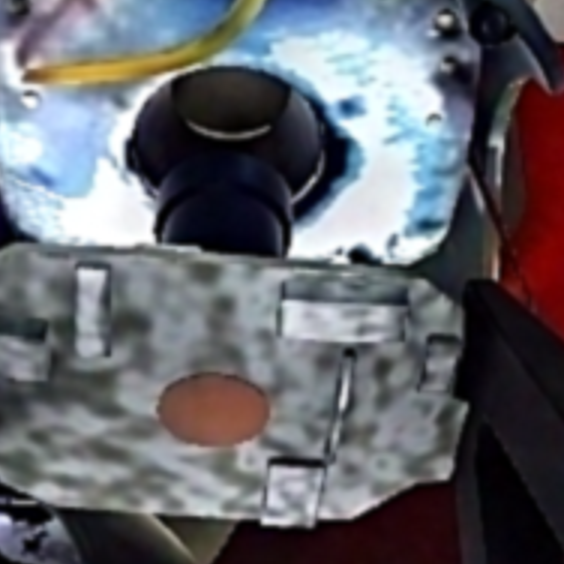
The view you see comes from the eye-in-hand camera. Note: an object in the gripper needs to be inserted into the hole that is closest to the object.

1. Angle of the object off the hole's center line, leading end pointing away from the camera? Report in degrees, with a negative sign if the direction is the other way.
-1
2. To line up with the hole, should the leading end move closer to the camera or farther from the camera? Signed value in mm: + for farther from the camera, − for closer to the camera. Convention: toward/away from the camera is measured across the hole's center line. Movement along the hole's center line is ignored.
-4
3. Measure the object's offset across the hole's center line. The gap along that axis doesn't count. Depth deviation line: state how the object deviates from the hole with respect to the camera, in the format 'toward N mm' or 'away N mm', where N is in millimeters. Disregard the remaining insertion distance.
away 4 mm
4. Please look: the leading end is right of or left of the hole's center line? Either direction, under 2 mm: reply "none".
none
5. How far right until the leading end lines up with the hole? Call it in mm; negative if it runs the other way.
0
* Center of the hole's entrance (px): [227, 148]
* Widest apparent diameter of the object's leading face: 135 px
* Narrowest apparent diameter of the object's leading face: 104 px
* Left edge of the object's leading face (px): [157, 198]
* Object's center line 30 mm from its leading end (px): [214, 386]
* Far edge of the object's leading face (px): [222, 252]
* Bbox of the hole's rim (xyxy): [131, 66, 324, 224]
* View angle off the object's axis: 39°
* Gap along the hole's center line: 6 mm
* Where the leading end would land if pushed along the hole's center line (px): [226, 171]
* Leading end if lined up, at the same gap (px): [226, 178]
